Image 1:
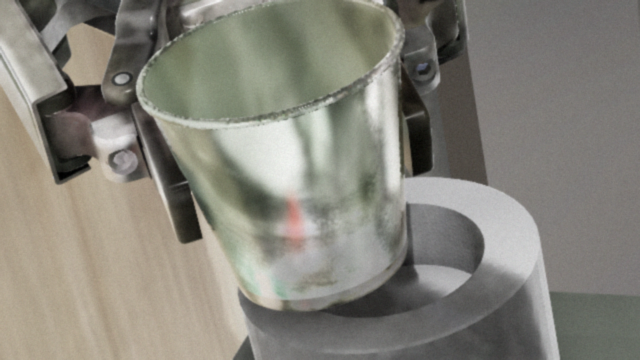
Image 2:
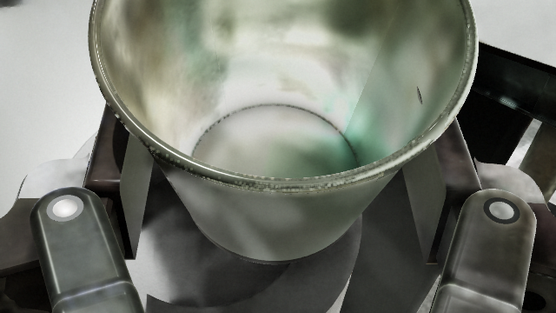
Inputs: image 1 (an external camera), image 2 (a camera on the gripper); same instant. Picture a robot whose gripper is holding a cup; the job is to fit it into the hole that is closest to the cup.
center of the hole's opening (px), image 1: (386, 258)
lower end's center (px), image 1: (323, 265)
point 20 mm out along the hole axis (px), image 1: (373, 197)
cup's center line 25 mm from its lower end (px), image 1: (303, 185)
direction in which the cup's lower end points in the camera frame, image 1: [0.21, 0.86, 0.47]
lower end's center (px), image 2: (273, 182)
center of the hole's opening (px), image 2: (206, 209)
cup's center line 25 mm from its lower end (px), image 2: (276, 131)
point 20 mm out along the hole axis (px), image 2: (201, 170)
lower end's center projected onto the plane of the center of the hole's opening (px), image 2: (273, 195)
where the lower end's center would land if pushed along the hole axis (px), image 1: (328, 286)

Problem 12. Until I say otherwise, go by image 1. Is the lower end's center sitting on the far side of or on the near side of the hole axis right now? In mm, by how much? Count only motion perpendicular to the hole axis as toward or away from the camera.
7.0 mm to the near side

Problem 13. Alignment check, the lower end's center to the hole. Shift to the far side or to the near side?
far side

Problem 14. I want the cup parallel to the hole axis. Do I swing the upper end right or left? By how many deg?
1° right

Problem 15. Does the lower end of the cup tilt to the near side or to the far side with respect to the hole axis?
near side
